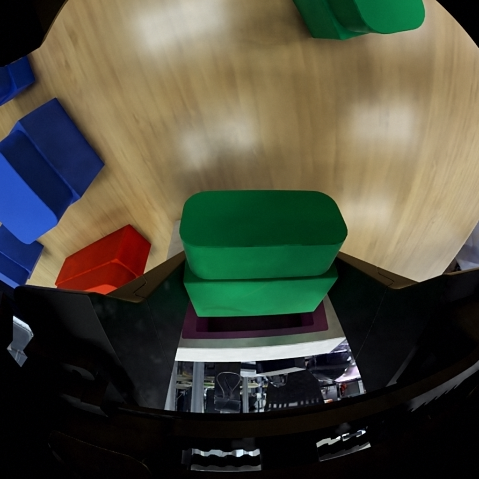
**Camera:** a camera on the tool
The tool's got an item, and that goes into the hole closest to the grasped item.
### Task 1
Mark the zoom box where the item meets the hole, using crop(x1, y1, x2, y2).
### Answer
crop(190, 180, 400, 390)
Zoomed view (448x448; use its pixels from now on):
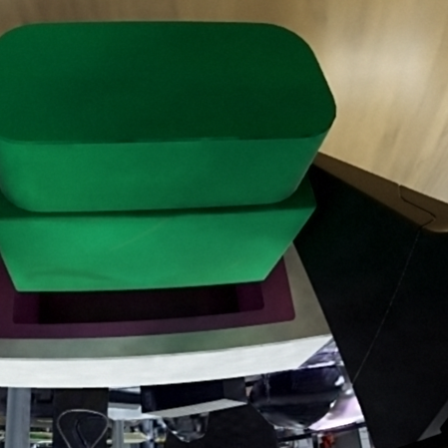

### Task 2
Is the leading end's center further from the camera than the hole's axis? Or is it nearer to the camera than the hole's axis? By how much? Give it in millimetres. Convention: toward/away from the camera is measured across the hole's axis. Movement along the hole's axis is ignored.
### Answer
further, 4 mm

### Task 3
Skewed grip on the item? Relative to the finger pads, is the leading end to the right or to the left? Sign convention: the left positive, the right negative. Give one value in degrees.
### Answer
0

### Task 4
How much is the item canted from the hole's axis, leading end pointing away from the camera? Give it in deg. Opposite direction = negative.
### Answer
2

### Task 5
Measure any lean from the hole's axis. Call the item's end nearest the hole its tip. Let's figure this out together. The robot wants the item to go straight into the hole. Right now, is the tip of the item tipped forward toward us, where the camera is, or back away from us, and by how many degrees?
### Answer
Back away from us, 2 degrees.

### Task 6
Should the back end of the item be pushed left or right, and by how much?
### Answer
Left, 5°

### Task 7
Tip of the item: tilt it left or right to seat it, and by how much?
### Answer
Right by 5°

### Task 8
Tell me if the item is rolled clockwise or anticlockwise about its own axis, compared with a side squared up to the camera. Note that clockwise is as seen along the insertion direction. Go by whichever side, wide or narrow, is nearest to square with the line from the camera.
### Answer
anticlockwise

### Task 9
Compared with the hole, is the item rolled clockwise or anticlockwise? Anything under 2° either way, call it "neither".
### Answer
neither

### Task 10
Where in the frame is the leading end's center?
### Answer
(139, 233)

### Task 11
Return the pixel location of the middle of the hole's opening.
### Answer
(135, 261)

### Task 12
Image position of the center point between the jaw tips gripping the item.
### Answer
(138, 168)

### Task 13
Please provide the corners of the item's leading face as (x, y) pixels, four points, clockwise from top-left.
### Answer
(22, 185), (244, 178), (265, 280), (15, 291)

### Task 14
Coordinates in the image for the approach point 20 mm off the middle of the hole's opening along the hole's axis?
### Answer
(133, 225)

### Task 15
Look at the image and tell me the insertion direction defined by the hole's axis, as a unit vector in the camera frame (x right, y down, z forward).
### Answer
[0.08, 0.65, 0.75]

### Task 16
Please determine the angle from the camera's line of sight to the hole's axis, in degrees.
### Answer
25°

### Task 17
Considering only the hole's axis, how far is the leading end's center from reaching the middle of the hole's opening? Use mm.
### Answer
9 mm

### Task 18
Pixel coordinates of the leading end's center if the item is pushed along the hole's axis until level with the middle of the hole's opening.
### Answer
(139, 249)
